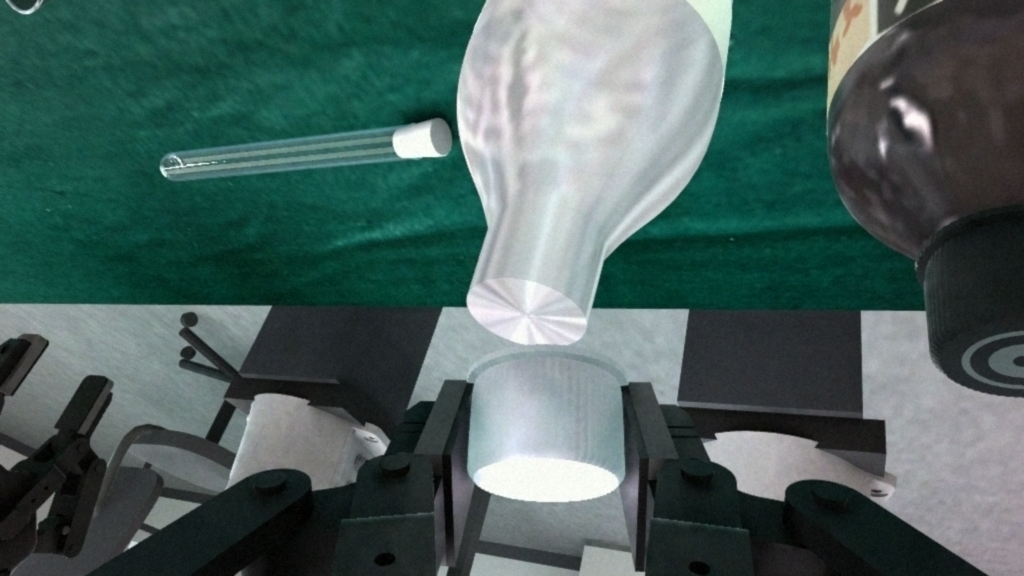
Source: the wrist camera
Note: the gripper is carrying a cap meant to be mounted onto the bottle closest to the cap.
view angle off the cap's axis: 66°
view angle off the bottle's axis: 60°
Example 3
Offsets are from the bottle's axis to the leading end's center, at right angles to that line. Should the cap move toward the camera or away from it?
toward
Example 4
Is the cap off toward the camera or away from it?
away
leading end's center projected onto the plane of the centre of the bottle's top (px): [555, 347]
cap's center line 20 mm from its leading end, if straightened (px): [525, 468]
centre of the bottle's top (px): [525, 315]
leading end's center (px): [547, 380]
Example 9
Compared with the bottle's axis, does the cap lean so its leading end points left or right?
left
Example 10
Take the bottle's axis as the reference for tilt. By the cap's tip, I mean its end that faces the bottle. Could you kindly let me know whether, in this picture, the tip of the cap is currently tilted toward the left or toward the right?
The tip is tilted toward the left.
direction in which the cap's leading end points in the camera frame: [0.04, -0.85, 0.53]
